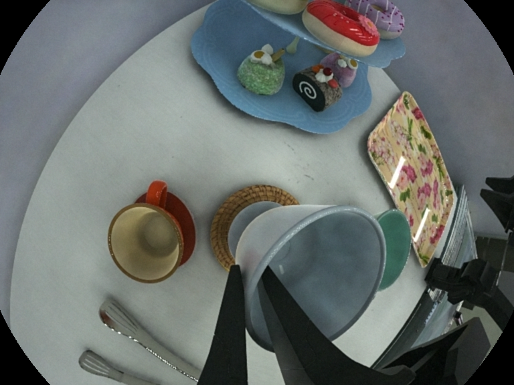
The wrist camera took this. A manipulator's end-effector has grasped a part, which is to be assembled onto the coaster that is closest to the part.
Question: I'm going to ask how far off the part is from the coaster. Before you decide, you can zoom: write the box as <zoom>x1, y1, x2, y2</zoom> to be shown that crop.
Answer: <zoom>140, 70, 400, 330</zoom>
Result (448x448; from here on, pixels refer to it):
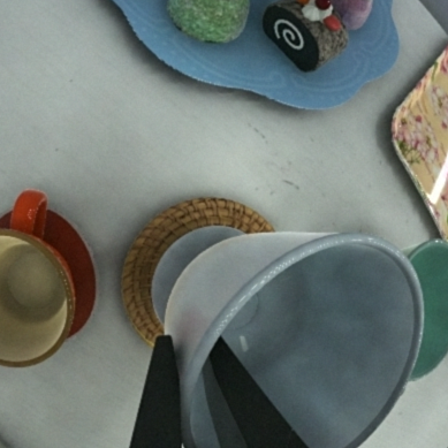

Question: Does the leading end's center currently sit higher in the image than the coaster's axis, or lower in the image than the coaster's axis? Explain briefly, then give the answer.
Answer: Leading end at [214, 288], coaster at [212, 286]
Gap along the axis ≈ 31.4 mm
Pushed straight on, it lands at [201, 277]
Its miss has a component of 9.5 px toward the top of the picture
Scale that way ≈ 1.6 px/mm
Offset = 9.5 / 1.6 = 5.9 mm
Final answer: higher

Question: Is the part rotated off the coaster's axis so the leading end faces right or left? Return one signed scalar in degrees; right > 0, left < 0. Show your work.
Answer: Leading end at [214, 288]
50 mm back along its center line: [258, 325]
If it were straight, that would be at [248, 314]
The difference has a component of 11.1 px right
At about 2.45 px/mm, that's 11.1 / 2.45 = 4.5 mm
Its tail end leans asin(4.5 / 50) = 5° that way, so its leading end points left
Final answer: -5

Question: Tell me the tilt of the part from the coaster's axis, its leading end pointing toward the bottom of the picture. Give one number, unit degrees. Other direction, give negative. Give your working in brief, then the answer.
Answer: Leading end at [214, 288]
50 mm back along its center line: [258, 325]
If it were straight, that would be at [248, 314]
The difference has a component of 12.2 px toward the bottom of the picture
At about 2.46 px/mm, that's 12.2 / 2.46 = 5.0 mm
Its tail end leans asin(5.0 / 50) = 6° that way, so its leading end points toward the top of the picture
Final answer: -6

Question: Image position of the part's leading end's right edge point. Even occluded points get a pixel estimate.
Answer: [269, 283]

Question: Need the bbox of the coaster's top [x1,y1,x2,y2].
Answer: [122, 199, 290, 365]

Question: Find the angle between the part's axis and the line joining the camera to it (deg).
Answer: 27°

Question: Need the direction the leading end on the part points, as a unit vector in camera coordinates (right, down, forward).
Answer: [-0.31, -0.08, 0.95]

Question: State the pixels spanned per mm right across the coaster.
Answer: 1.6
